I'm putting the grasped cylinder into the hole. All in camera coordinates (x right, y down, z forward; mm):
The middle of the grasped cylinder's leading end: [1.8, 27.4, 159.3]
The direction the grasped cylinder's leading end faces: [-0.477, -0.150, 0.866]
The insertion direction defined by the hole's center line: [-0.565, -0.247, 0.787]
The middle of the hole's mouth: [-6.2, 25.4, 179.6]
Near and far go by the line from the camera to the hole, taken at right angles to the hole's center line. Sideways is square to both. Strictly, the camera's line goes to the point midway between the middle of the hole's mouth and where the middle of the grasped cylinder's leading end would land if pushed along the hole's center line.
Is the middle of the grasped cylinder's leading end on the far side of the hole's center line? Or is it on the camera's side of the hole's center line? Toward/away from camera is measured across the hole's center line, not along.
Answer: camera's side
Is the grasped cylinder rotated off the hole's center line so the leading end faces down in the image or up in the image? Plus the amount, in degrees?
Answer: 1° down
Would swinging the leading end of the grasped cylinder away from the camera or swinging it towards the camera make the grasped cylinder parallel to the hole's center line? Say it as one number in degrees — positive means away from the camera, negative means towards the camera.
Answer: -9
